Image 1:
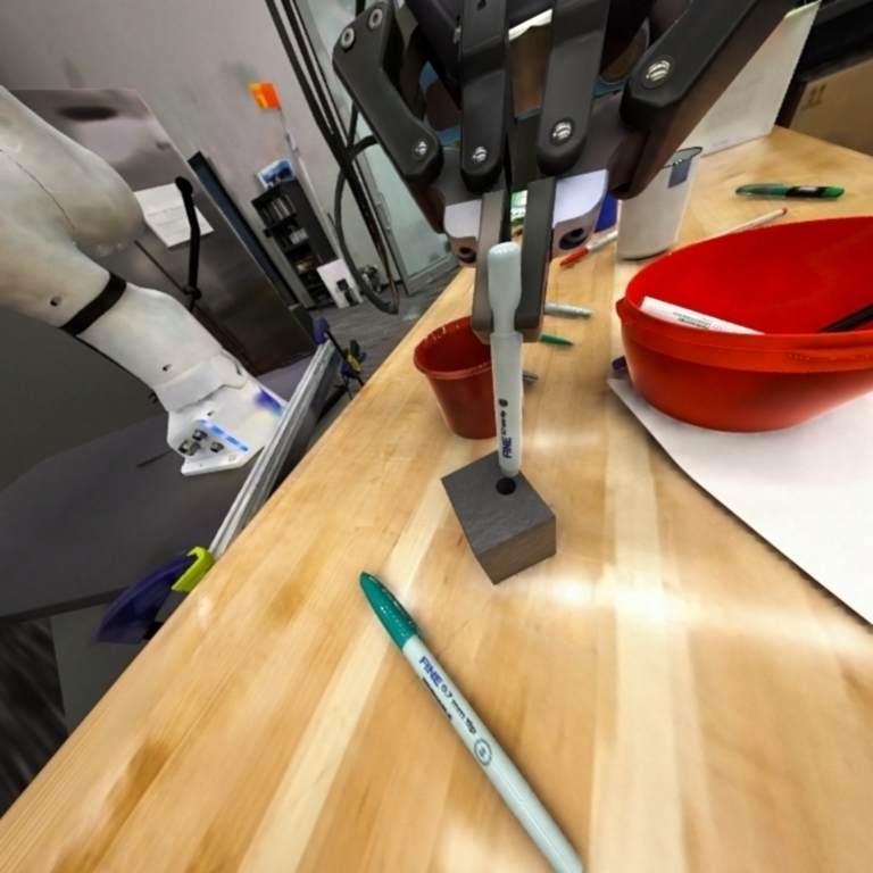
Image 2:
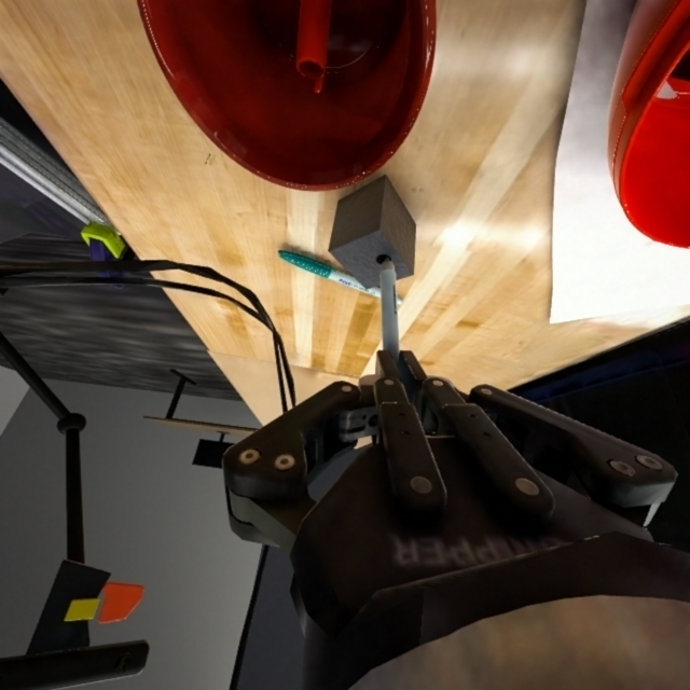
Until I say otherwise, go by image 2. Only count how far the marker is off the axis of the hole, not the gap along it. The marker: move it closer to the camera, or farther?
Farther
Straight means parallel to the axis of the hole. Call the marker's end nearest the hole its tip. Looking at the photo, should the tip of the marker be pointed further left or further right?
It should be pointed further right.
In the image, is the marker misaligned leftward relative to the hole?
No
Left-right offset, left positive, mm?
-2 mm
